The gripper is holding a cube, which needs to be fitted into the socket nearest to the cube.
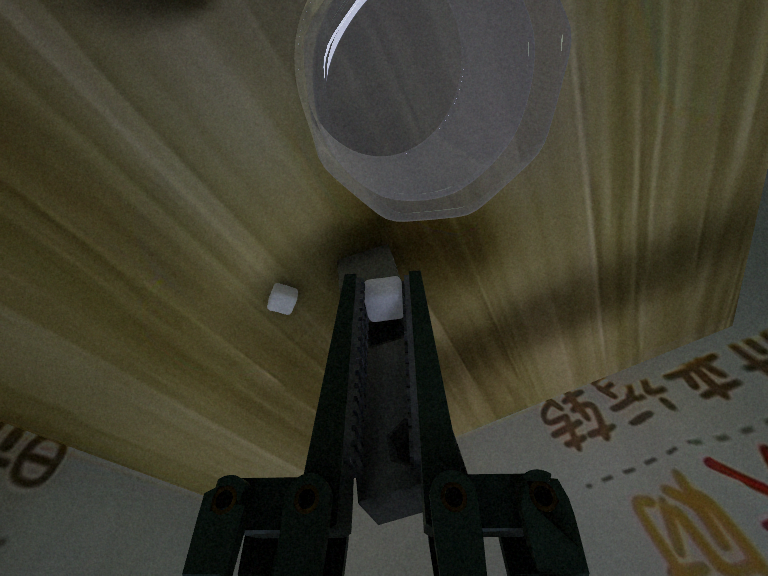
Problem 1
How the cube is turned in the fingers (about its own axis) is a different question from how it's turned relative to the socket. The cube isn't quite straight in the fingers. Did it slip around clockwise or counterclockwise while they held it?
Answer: It slipped around counterclockwise, 6 degrees.
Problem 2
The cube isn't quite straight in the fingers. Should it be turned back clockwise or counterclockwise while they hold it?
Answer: It should be turned back clockwise, 6 degrees.
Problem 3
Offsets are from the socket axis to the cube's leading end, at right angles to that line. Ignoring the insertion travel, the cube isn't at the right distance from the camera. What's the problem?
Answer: It's too close to the camera.
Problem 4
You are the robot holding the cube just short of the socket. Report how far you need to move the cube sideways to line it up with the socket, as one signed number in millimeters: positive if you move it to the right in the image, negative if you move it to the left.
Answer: -4.1 mm
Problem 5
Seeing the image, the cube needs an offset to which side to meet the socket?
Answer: The left
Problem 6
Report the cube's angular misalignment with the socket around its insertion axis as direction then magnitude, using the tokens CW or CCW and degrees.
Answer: CW 5
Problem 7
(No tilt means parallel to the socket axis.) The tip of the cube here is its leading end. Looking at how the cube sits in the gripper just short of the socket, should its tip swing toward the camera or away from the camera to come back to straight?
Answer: Its tip should swing 8° toward the camera.
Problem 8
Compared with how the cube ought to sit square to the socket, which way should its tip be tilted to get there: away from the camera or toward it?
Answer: Toward it
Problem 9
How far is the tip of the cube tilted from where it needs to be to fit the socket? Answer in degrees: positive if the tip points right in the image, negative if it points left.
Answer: -6°
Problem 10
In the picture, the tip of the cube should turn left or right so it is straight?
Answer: right
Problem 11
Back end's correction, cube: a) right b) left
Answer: b
